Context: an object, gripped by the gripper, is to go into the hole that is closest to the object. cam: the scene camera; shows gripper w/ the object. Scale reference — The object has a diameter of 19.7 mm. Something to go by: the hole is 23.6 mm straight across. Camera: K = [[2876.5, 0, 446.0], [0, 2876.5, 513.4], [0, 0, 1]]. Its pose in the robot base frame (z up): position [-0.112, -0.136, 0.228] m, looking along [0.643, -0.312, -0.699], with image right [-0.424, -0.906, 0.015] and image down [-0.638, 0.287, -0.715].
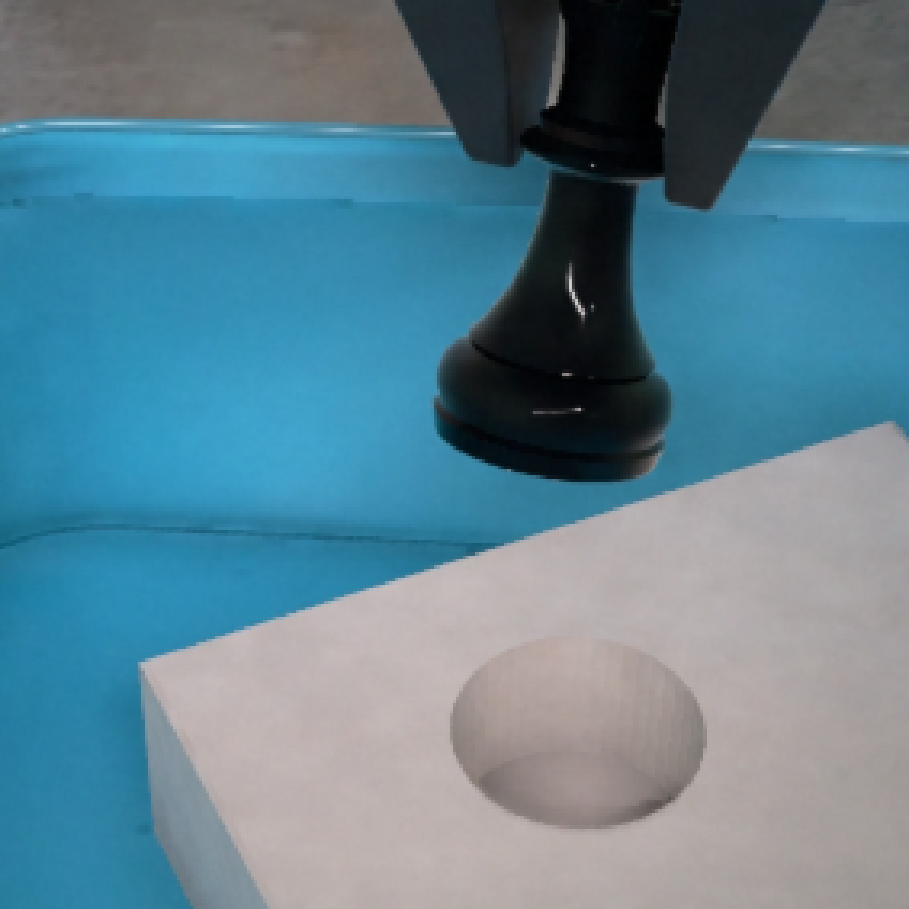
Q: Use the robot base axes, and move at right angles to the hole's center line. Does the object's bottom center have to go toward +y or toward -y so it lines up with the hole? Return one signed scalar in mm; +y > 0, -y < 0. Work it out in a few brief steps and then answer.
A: Move to the right ≈ 4.4 mm, along [-0.49, -0.87, 0.00]
Move away from the viewer ≈ 1.5 mm, along [0.87, -0.49, 0.00]
y: 4.4 × -0.87 + 1.5 × -0.49 = -4.6 mm
=> -4.6

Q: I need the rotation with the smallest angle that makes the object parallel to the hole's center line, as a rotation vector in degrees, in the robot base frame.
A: [-19, -19, 0]

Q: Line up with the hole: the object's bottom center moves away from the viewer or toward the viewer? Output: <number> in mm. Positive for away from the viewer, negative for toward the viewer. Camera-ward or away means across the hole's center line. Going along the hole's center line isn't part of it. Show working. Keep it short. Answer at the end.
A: Bottom at (544, 445), hole at (578, 729)
Gap along the axis ≈ 36.9 mm
Pushed straight in, it lands at (529, 739)
Its miss has a component of 12.6 px toward the viewer
Scale that way ≈ 8.18 px/mm
Offset = 12.6 / 8.18 = 1.5 mm
=> +1.5

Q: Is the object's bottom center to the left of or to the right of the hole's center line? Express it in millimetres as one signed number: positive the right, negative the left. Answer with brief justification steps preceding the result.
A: Bottom at (544, 445), hole at (578, 729)
Gap along the axis ≈ 36.9 mm
Pushed straight in, it lands at (529, 739)
Its miss has a component of 48.2 px to the left
Scale that way ≈ 10.88 px/mm
Offset = 48.2 / 10.88 = 4.4 mm
=> -4.4

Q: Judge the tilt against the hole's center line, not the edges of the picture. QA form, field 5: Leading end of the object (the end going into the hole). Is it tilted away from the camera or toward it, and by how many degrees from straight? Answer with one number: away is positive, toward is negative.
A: -26°

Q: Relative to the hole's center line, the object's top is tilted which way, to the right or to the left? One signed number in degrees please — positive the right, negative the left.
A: +7

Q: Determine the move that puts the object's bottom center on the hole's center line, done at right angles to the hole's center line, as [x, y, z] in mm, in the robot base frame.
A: [-0.8, -4.6, 0.0]
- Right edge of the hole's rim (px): (706, 738)
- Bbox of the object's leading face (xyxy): [430, 406, 659, 486]
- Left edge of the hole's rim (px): (450, 721)
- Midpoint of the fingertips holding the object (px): (591, 164)
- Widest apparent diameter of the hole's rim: 256 px
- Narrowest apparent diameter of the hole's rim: 191 px
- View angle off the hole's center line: 41°
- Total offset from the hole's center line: 4.7 mm
